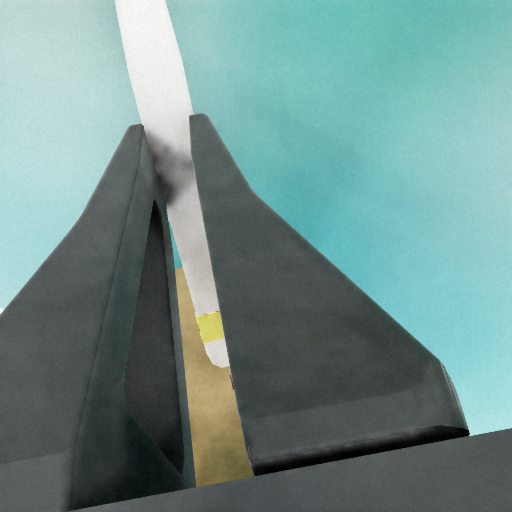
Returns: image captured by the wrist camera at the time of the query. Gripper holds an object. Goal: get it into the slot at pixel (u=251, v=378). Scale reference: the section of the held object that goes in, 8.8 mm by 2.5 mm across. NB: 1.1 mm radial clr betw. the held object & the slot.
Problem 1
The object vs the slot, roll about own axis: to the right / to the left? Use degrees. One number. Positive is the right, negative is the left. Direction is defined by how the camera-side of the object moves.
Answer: 6

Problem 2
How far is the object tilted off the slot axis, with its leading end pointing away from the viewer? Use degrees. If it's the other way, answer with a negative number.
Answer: -3

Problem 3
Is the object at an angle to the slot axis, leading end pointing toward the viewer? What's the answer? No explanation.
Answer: yes

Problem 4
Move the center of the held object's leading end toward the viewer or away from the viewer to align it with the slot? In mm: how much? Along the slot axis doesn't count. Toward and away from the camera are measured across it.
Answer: toward, 5.3 mm

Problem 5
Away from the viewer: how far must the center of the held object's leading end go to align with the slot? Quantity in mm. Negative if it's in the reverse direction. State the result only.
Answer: -5.3

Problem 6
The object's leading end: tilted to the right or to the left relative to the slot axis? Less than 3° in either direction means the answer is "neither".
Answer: neither

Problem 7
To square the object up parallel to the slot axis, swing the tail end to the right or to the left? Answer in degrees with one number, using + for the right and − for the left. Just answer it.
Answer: -1

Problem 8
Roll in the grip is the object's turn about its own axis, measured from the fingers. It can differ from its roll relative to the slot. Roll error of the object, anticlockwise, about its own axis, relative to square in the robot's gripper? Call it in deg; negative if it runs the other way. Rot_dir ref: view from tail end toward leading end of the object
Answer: 6
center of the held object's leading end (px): x=226, y=363
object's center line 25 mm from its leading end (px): x=207, y=290
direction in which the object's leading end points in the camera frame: [0.14, 0.79, 0.60]
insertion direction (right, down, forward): [0.15, 0.75, 0.65]
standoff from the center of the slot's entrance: 1.8 mm
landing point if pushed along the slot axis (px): x=227, y=368
